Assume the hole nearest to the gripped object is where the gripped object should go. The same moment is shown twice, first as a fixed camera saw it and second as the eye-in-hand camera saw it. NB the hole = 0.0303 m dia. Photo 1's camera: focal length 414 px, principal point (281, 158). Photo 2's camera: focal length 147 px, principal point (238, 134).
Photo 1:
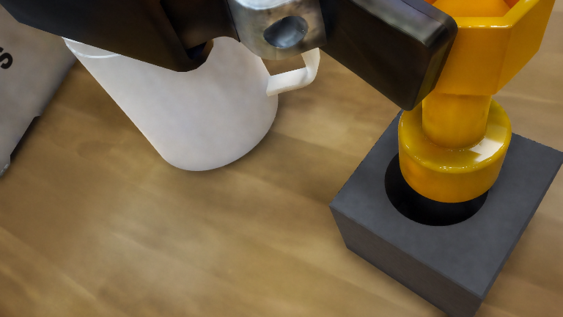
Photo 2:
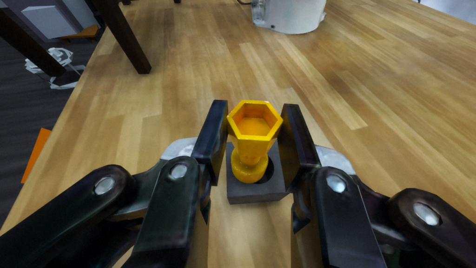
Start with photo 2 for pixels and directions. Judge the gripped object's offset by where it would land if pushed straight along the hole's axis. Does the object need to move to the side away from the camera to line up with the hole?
Yes
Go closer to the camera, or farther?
Farther.
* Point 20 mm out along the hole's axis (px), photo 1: (436, 146)
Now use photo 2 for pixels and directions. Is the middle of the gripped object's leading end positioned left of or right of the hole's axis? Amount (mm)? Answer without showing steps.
Left, 7.2 mm
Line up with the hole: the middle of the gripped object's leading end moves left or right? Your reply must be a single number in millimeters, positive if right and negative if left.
7.2
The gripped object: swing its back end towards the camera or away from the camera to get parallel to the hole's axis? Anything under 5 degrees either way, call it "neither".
neither
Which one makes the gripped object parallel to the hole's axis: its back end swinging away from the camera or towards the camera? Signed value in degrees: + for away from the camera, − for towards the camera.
0
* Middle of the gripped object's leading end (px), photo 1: (447, 162)
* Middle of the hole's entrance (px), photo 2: (256, 166)
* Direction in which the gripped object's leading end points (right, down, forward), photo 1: [0.27, 0.51, 0.82]
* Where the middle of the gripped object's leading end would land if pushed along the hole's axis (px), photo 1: (447, 162)
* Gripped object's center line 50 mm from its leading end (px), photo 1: (461, 44)
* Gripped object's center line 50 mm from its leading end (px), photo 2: (252, 136)
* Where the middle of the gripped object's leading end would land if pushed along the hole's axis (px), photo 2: (248, 166)
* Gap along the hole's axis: 0.3 mm
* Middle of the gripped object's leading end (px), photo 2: (248, 166)
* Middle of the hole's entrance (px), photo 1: (434, 180)
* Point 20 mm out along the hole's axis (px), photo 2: (259, 157)
